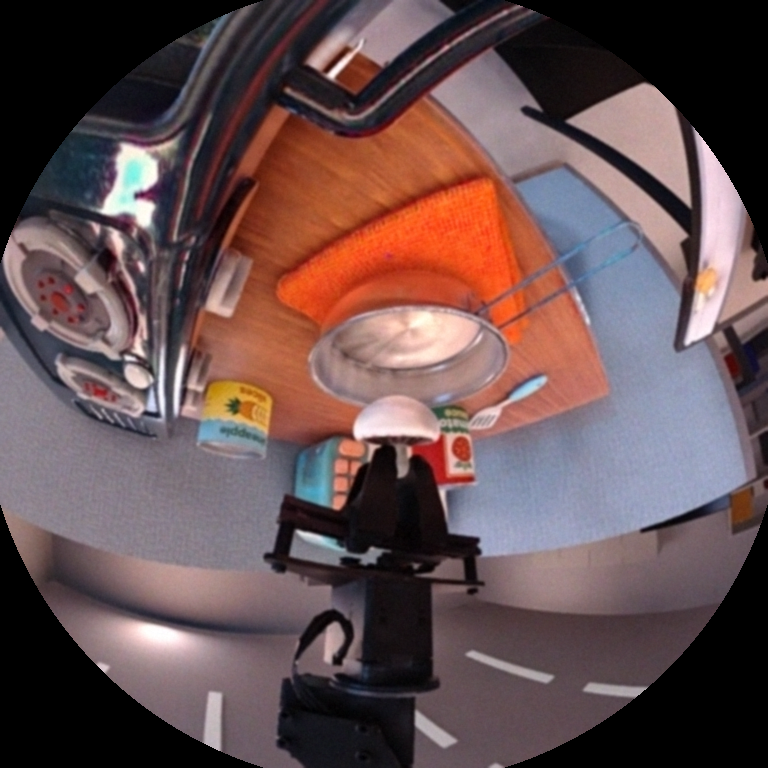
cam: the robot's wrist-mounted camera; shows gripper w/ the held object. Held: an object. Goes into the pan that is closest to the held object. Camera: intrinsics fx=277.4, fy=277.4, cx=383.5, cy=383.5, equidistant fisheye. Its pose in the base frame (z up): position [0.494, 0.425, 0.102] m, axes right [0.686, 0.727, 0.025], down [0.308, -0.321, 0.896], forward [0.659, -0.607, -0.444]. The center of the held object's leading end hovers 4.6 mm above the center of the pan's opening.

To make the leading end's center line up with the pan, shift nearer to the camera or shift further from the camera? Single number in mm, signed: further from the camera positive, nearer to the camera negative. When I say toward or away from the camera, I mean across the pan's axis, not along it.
-16

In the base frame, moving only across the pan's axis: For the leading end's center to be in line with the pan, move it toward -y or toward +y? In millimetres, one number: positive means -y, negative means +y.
-15

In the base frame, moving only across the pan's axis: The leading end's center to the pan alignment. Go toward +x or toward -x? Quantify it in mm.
-x, 9 mm

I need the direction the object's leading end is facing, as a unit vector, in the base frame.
[-0.06, 0.11, -0.99]

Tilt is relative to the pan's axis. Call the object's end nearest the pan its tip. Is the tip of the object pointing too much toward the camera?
Yes

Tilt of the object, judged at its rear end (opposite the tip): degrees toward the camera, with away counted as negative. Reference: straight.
-7°

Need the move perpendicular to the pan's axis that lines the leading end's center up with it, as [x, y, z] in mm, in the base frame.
[-8.7, 15.1, 0.0]

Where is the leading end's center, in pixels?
(397, 396)

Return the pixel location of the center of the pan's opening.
(408, 374)

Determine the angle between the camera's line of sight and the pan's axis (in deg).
62°

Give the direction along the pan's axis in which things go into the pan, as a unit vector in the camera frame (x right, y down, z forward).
[-0.02, -0.90, 0.44]

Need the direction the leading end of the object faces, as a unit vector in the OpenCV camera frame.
[0.02, -0.94, 0.33]

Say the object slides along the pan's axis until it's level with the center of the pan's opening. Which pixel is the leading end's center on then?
(396, 389)

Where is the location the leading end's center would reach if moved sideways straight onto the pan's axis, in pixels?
(408, 383)
